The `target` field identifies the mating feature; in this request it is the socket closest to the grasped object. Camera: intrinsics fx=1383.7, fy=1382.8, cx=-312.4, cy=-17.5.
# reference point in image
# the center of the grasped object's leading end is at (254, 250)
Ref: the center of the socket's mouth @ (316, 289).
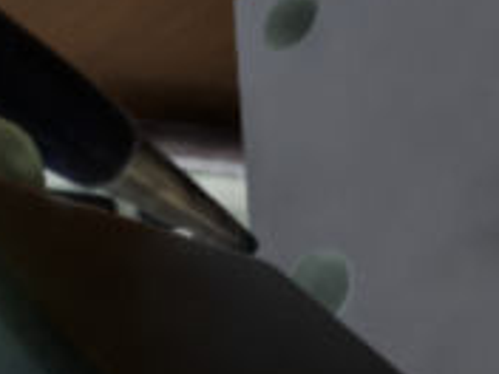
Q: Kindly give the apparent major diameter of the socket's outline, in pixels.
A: 79
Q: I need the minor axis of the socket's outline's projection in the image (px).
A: 58
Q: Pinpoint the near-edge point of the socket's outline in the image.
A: (343, 303)
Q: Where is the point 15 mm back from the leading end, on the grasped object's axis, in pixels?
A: (130, 167)
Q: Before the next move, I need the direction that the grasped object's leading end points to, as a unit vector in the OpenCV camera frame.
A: [0.83, 0.54, 0.15]
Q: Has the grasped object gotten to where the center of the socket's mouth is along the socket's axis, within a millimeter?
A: No
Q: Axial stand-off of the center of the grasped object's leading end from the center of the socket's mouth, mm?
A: 9.7 mm
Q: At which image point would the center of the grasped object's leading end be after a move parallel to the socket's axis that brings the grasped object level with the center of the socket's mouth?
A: (331, 289)
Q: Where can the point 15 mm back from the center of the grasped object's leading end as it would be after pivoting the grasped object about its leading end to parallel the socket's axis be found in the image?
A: (128, 185)
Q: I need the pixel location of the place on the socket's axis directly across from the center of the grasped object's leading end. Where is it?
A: (240, 250)
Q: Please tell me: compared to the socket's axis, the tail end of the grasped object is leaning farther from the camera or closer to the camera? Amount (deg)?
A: 5° farther
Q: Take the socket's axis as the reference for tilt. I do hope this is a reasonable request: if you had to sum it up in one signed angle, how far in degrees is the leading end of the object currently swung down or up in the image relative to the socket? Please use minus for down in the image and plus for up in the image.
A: -6°
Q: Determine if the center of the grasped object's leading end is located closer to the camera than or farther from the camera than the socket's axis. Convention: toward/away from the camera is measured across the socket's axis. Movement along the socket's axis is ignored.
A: Closer
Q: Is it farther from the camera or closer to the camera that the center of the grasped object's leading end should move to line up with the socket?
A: Farther
